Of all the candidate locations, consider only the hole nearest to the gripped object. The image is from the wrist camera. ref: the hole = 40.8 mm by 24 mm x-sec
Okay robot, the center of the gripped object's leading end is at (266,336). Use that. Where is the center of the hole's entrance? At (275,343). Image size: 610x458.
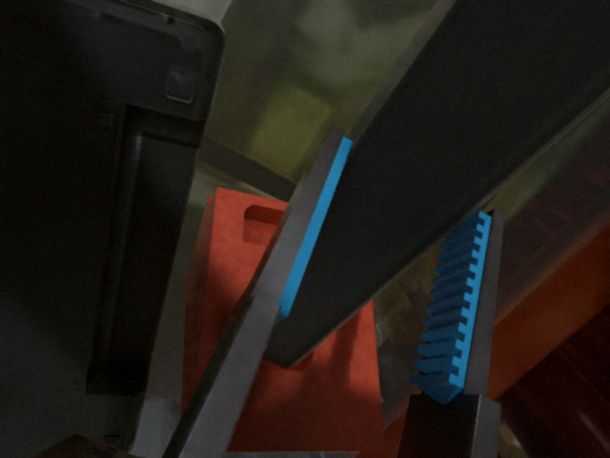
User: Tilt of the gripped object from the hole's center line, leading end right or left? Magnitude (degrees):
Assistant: 1 degree left
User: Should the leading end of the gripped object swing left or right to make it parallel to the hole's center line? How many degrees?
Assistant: 1 degree right
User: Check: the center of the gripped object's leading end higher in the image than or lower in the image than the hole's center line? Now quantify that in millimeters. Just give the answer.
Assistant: 1.5 mm higher
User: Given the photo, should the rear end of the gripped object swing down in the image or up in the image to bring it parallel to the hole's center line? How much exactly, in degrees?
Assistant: 9 degrees down
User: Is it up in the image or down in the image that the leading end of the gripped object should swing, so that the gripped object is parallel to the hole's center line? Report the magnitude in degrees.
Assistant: 9 degrees up
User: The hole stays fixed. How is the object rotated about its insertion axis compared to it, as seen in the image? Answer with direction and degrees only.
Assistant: clockwise 19 degrees
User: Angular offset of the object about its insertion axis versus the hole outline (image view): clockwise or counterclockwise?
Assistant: clockwise
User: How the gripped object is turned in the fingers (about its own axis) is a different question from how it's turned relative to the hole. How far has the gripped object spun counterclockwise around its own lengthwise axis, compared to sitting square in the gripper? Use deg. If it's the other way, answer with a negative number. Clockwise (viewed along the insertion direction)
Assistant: 0
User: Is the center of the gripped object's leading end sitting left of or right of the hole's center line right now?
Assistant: Left
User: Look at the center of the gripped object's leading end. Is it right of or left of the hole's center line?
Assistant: Left
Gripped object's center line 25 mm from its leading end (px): (286,313)
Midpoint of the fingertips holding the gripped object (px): (404,187)
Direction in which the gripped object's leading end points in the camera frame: [-0.41, 0.57, 0.71]
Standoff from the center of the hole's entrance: 6.8 mm
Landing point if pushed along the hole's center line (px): (261,339)
